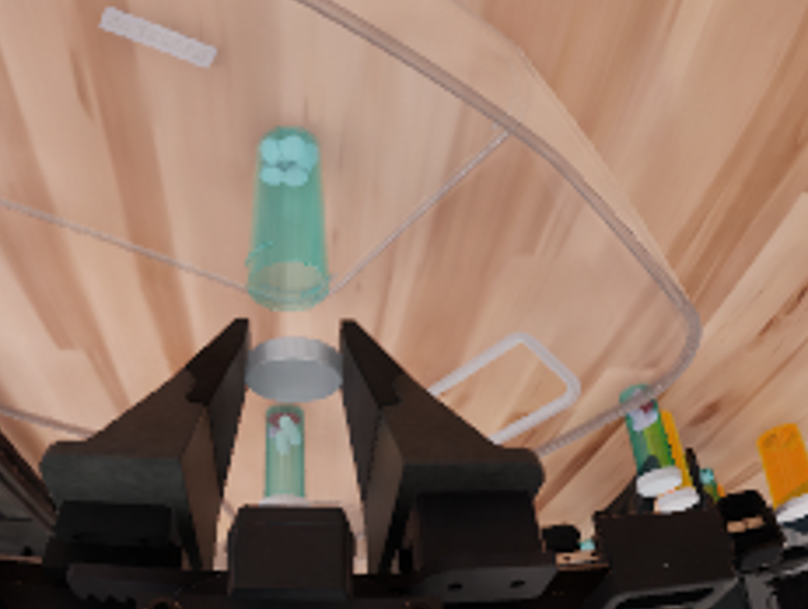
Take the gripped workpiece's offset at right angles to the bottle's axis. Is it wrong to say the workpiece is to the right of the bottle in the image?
No

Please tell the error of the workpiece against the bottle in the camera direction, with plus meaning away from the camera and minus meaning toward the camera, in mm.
+11 mm

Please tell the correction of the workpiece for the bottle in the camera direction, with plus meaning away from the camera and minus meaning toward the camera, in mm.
-11 mm
